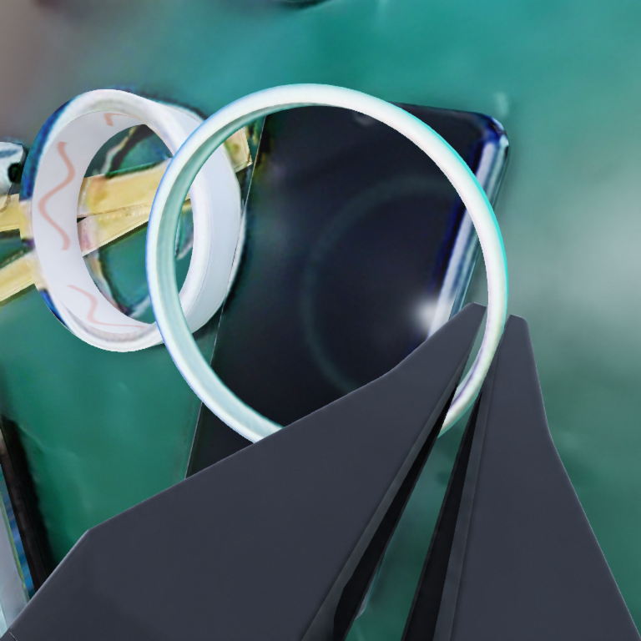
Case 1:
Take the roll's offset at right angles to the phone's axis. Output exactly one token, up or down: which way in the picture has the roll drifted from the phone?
up
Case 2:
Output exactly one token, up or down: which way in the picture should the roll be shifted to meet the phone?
down
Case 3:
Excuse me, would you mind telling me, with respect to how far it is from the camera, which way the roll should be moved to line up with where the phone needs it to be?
Farther from the camera
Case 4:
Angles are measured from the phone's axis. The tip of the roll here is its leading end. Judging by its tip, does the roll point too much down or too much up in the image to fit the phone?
up
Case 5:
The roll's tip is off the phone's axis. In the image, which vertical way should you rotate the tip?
Down
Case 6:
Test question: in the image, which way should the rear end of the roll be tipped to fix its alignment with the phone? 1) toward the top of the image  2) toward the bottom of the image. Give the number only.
1
